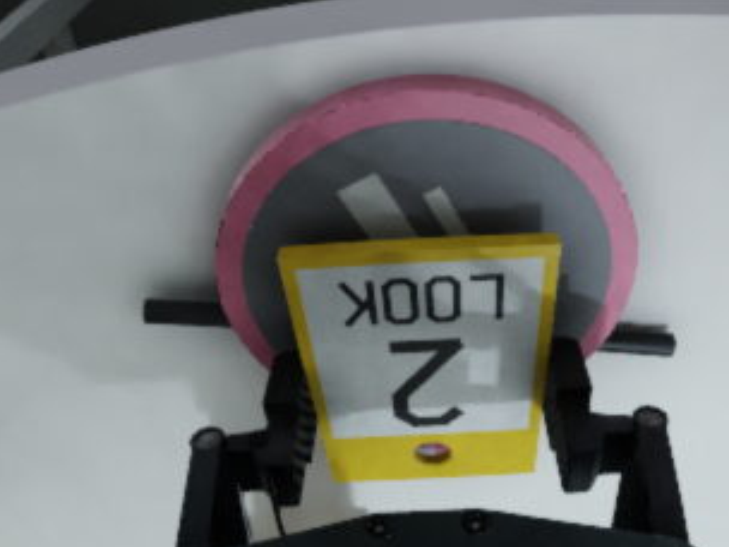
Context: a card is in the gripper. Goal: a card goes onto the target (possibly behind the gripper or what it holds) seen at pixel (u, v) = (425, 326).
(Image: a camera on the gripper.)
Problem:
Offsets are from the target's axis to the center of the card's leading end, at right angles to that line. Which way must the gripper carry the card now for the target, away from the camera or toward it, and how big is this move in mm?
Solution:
Toward the camera, 6.1 mm.
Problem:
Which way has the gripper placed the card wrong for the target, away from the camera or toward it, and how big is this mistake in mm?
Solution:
Away from the camera, 6.1 mm.
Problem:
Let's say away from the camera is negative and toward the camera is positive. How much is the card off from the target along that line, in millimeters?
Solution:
-6.1 mm
